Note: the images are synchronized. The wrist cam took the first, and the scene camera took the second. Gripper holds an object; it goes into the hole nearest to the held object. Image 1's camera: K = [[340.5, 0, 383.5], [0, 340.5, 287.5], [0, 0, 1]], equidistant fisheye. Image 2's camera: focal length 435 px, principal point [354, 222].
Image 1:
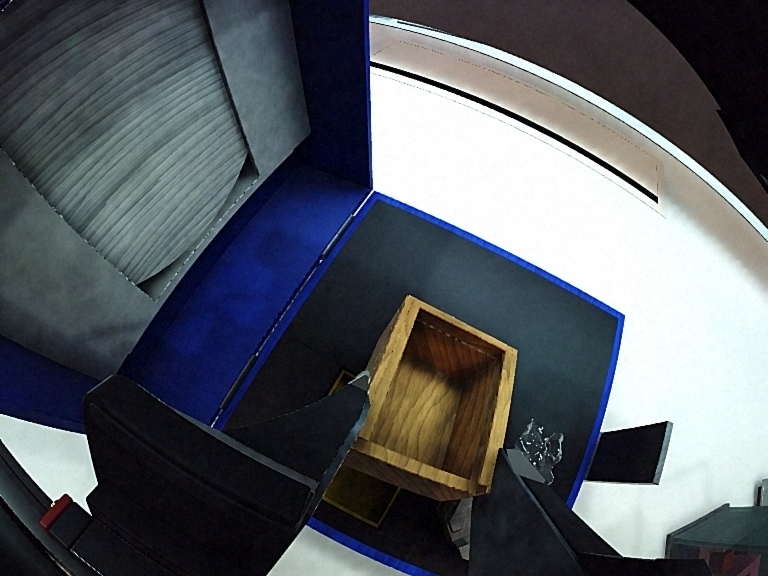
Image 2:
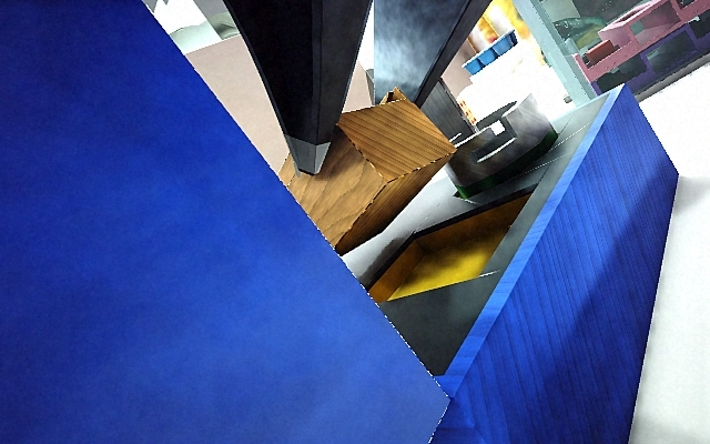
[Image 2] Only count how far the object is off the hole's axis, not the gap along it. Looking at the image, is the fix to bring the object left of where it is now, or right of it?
The fix is to bring it right.
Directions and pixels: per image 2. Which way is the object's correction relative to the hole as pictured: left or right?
Right
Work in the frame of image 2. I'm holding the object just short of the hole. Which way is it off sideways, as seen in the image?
Left.
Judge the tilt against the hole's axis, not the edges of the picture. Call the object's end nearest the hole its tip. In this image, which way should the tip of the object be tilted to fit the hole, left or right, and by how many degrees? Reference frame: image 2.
Left, 6 degrees
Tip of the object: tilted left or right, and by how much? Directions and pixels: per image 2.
Right by 6°
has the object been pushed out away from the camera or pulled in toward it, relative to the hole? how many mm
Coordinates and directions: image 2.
pushed out away from the camera, 22.1 mm
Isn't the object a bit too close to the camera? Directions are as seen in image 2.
No
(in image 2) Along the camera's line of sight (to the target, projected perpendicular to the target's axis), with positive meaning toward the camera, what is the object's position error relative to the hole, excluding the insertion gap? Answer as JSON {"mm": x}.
{"mm": -22.1}
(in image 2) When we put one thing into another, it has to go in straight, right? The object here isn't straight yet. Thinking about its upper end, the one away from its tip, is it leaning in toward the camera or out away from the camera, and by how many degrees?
Out away from the camera, 18 degrees.
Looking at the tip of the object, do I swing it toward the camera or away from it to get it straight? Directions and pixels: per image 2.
Away
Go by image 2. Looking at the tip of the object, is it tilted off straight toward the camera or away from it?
Toward
